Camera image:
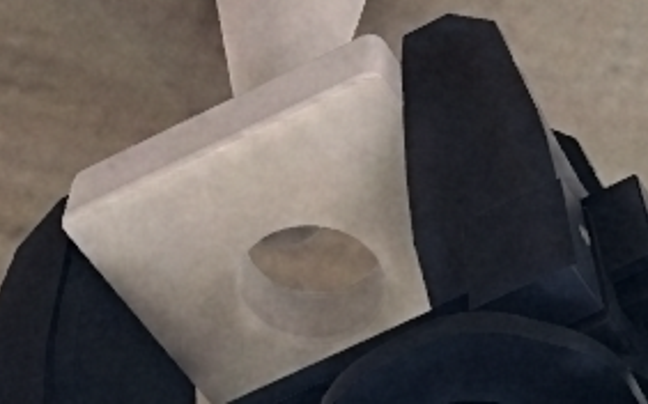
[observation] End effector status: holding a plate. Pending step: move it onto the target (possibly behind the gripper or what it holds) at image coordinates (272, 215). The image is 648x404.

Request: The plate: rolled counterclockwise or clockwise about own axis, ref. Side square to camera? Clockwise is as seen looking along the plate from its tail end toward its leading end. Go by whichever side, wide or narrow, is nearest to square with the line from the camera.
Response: Counterclockwise
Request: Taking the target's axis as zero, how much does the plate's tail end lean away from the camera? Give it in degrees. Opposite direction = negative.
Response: 0
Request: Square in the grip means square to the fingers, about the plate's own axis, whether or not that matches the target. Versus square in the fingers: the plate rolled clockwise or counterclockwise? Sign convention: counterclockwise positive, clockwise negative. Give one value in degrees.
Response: -1
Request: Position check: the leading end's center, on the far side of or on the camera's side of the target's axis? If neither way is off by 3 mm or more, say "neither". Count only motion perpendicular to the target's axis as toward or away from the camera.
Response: neither
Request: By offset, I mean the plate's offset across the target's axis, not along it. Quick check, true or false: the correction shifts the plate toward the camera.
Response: True
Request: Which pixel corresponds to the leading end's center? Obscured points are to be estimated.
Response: (317, 232)
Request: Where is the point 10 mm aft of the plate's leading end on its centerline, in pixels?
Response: (314, 285)
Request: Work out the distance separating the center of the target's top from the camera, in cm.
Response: 19.7 cm
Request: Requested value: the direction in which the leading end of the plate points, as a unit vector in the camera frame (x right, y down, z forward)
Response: [0.04, -0.47, 0.88]
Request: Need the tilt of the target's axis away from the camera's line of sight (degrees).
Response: 38
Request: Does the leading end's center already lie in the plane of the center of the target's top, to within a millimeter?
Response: Yes
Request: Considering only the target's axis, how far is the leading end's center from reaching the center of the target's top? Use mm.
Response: 0.9 mm
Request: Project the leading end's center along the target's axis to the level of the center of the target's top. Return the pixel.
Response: (318, 228)
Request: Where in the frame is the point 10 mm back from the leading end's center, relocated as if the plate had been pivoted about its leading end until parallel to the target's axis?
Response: (315, 286)
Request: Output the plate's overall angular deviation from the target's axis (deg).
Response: 1
